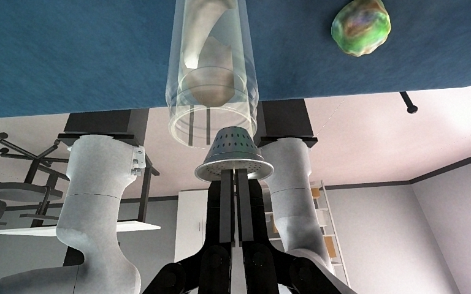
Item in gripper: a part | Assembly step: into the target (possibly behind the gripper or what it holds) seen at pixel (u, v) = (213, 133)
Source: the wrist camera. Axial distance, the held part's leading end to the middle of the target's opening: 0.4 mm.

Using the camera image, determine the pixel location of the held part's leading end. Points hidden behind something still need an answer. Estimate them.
[232, 134]
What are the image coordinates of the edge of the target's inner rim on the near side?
[210, 109]
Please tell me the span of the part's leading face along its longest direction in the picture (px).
33 px
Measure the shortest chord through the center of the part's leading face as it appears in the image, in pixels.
16 px
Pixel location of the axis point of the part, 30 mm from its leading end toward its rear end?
[234, 179]
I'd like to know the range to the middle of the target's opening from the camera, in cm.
12.9 cm
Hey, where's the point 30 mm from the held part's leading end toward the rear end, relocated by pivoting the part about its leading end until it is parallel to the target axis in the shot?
[235, 179]
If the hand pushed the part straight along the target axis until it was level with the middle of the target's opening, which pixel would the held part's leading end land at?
[232, 133]
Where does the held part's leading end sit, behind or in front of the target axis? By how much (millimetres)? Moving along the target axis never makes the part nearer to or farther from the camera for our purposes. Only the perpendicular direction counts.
Behind, 1.9 mm
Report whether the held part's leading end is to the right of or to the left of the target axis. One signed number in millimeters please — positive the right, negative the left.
12.0
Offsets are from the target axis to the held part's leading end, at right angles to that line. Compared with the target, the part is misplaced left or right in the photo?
Right
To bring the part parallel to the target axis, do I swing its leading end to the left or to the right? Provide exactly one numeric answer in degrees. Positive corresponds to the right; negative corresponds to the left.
-1
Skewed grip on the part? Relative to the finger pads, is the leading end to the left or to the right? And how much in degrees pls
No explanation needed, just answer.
Left, 1 deg
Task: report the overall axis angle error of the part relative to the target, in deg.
1 deg
